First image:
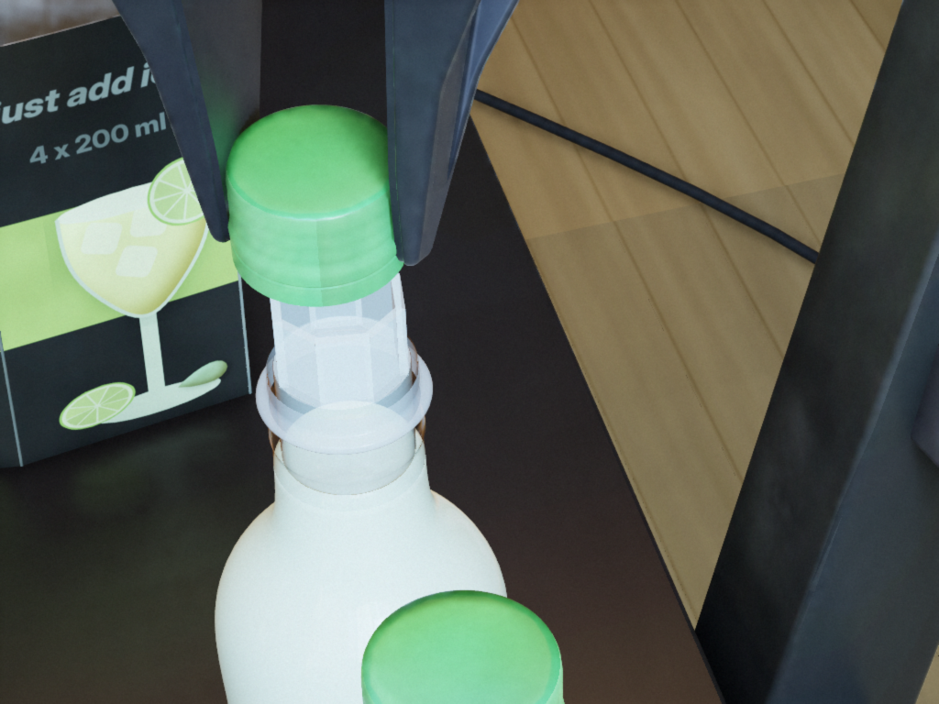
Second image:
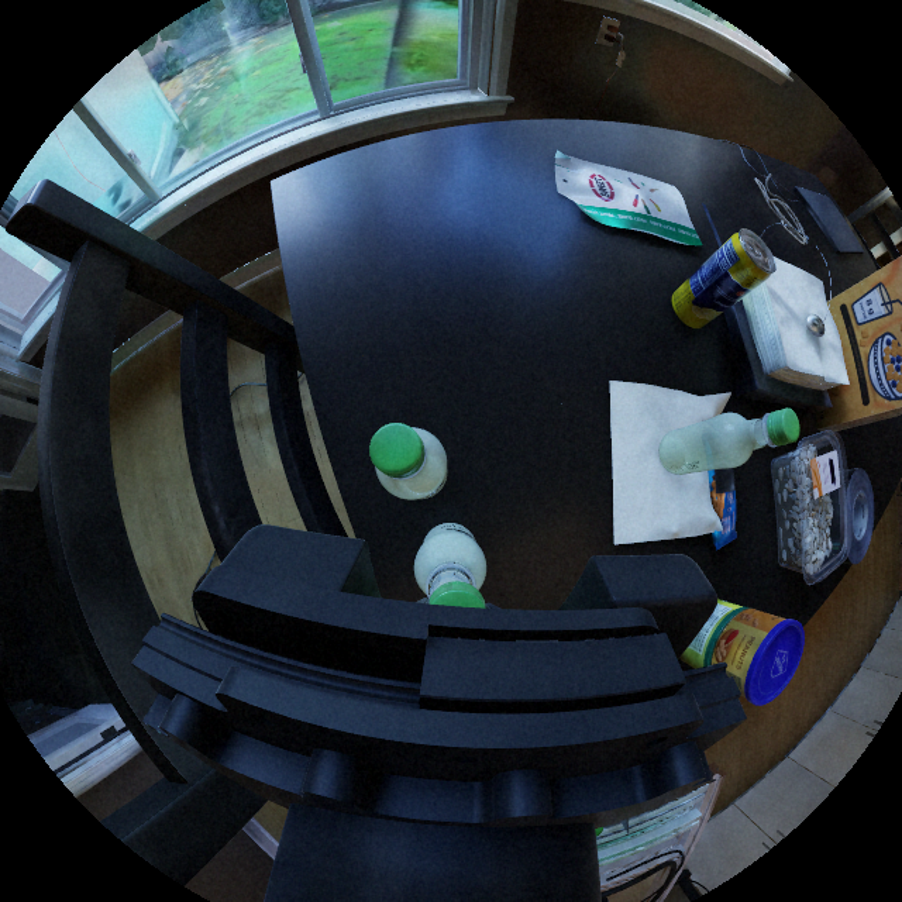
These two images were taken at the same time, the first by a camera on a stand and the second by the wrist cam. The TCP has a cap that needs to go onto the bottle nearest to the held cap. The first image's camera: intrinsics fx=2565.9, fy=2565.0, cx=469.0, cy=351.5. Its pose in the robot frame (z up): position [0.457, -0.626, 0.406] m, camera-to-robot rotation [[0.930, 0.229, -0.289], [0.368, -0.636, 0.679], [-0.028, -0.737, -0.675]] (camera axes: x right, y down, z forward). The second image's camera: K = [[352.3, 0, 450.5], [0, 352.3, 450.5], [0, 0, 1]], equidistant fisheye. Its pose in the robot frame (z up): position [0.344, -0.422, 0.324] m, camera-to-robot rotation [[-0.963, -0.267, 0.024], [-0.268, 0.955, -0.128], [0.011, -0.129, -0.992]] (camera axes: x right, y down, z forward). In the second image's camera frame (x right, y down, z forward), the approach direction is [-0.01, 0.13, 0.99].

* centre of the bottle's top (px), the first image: (336, 297)
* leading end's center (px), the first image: (320, 245)
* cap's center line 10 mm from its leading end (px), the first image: (316, 193)
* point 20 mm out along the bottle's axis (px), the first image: (327, 190)
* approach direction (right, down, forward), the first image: [0.03, 0.74, 0.68]
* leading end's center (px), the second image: (456, 608)
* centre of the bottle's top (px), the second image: (451, 597)
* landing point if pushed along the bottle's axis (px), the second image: (456, 603)
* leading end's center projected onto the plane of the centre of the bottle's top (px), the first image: (323, 282)
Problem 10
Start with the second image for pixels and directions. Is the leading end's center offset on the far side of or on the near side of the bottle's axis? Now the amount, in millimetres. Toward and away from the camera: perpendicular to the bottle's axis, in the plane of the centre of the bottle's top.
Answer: 3 mm to the far side
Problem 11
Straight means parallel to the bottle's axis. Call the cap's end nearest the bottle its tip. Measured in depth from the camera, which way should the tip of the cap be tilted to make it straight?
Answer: Toward the camera
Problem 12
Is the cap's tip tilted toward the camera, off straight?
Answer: No.
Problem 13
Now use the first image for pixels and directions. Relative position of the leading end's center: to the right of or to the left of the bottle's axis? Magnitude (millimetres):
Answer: 2 mm left
